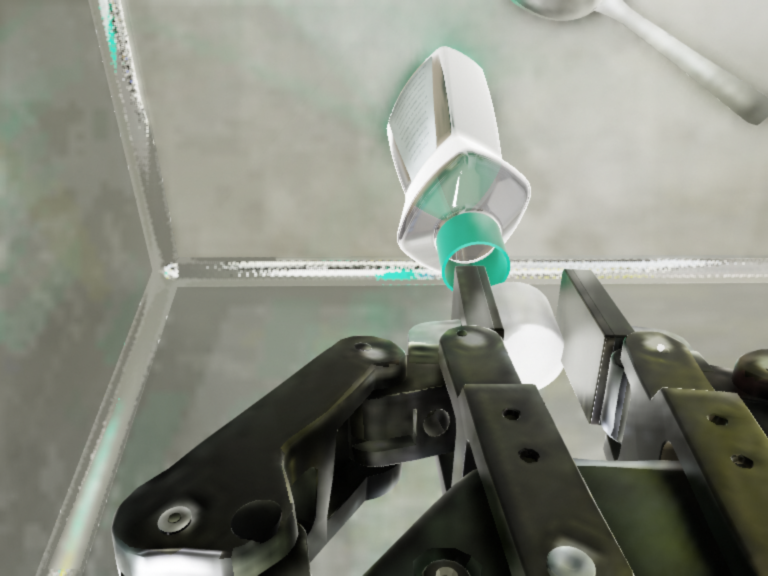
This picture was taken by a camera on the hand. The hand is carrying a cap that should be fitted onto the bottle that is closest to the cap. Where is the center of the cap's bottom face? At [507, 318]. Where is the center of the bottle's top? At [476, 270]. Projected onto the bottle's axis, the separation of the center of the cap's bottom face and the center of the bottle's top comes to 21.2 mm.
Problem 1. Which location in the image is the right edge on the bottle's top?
[510, 260]
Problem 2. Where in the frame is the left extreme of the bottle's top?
[442, 279]
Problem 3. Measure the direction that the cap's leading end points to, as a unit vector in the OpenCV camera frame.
[-0.03, -0.55, 0.83]
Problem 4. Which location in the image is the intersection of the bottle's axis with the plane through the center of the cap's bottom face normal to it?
[488, 317]
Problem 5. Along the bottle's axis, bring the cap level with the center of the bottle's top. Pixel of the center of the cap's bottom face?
[493, 270]
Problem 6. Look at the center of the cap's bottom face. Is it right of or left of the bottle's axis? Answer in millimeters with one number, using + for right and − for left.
4.8
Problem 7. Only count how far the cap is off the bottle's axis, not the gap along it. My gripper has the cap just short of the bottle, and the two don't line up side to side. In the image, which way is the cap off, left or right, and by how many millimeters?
Right, 4.8 mm
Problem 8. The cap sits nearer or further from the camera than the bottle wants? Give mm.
Further, 1.8 mm.
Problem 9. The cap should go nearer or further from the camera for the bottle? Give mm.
Nearer, 1.8 mm.
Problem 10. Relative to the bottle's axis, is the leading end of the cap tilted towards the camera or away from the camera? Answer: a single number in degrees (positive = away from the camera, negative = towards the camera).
5
